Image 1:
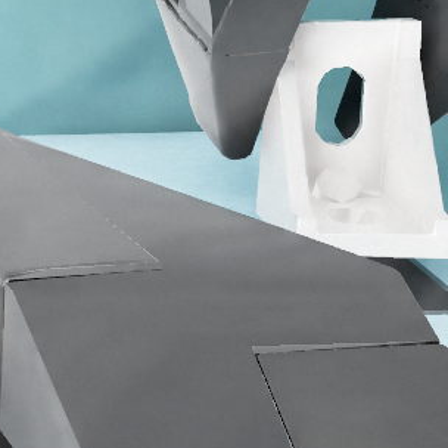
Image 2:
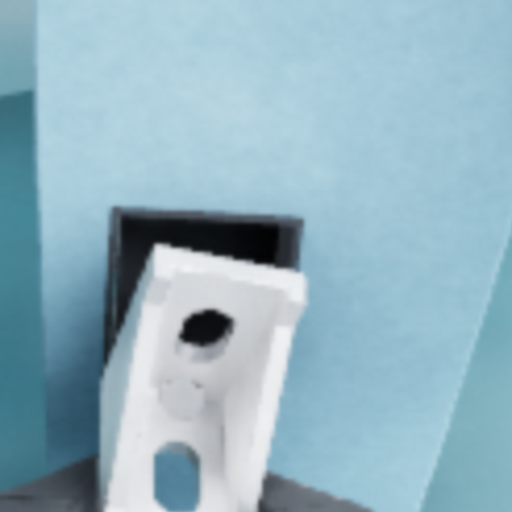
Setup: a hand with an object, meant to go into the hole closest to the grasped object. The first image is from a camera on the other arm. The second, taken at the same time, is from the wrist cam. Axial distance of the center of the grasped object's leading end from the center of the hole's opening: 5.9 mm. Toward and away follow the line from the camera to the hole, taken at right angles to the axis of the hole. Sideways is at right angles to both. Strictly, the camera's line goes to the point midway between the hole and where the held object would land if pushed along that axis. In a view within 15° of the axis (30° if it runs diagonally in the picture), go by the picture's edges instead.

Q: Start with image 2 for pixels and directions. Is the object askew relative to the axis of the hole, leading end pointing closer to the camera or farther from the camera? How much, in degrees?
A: Closer, 8 degrees

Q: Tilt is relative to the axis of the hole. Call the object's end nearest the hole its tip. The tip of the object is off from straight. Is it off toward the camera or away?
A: toward

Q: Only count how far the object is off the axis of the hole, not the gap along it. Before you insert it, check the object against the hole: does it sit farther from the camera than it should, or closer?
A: Closer

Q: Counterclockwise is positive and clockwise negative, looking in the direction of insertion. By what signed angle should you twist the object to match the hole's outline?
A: +11°

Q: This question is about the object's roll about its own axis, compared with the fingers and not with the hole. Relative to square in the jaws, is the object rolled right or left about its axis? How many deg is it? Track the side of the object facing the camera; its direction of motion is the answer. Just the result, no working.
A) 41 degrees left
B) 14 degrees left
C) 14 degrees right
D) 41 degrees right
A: C

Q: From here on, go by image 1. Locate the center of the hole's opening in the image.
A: (335, 268)

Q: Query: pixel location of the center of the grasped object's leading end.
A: (349, 234)

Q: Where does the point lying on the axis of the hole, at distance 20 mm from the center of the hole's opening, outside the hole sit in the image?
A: (356, 128)

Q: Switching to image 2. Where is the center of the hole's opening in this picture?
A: (198, 311)

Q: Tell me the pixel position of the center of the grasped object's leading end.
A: (199, 328)

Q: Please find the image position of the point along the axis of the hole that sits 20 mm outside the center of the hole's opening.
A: (197, 424)

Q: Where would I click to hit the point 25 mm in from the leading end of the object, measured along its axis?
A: (199, 497)

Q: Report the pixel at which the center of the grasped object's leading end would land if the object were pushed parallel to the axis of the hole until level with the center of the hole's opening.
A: (199, 297)

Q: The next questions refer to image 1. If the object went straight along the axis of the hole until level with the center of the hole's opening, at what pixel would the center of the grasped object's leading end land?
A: (342, 275)

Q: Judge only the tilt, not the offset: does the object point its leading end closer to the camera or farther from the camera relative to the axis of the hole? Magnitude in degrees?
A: Closer, 7 degrees

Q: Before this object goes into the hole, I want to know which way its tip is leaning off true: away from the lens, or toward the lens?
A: Toward the lens
